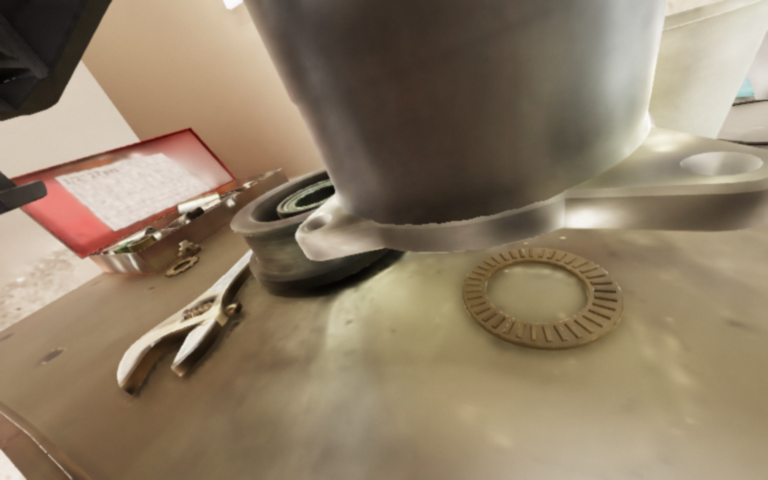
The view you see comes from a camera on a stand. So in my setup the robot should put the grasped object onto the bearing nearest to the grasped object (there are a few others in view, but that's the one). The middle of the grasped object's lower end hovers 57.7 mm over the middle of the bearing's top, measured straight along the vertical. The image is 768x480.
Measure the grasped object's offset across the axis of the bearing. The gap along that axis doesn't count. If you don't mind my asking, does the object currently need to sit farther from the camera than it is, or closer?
closer
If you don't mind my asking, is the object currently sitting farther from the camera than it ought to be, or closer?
farther
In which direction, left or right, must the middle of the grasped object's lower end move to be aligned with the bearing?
right
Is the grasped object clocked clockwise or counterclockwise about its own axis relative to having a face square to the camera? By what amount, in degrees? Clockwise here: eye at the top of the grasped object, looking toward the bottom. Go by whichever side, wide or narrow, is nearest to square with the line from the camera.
4.7° clockwise
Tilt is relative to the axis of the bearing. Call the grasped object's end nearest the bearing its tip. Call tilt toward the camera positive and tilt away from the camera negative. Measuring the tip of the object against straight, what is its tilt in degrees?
-3.5°
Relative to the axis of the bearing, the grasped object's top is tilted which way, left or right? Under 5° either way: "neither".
neither
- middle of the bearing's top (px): (532, 285)
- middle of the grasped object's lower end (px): (472, 168)
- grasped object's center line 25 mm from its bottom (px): (462, 110)
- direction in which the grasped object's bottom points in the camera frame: [0.32, 0.79, 0.52]
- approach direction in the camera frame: [0.29, 0.83, 0.48]
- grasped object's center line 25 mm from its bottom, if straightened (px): (463, 109)
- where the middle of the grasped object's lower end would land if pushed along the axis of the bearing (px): (486, 267)
